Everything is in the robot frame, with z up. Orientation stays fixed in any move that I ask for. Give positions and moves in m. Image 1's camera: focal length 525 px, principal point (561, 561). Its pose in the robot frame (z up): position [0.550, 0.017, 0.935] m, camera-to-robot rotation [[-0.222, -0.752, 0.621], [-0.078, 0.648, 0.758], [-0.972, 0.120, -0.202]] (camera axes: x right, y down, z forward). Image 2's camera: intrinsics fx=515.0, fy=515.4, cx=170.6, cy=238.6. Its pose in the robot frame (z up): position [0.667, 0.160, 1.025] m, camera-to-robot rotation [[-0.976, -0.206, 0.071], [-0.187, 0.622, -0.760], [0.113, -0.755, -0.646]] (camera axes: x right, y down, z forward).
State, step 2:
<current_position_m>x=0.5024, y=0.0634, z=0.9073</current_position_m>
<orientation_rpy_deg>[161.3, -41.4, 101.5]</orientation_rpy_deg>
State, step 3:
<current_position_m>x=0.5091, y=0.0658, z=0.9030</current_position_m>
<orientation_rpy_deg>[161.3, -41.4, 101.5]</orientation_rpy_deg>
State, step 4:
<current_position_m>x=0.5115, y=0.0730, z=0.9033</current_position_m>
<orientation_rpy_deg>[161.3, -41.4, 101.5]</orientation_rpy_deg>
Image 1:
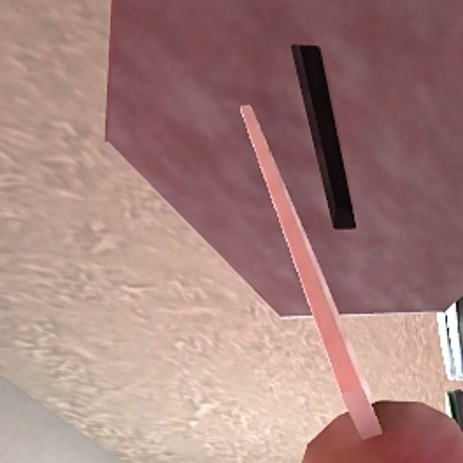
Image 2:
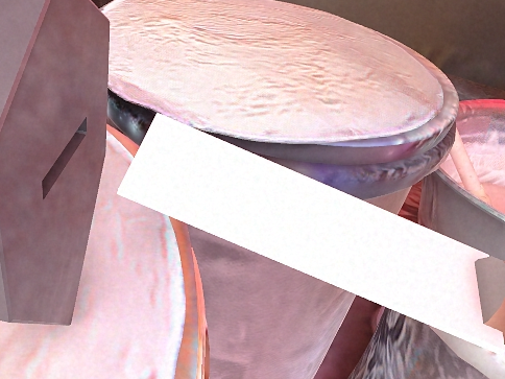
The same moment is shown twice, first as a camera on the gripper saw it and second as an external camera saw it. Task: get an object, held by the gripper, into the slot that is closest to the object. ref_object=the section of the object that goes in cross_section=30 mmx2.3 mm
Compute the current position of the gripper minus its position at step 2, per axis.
x=0.0091, y=0.0096, z=-0.0040

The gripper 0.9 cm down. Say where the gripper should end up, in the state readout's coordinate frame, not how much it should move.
x=0.5115, y=0.0730, z=0.8943
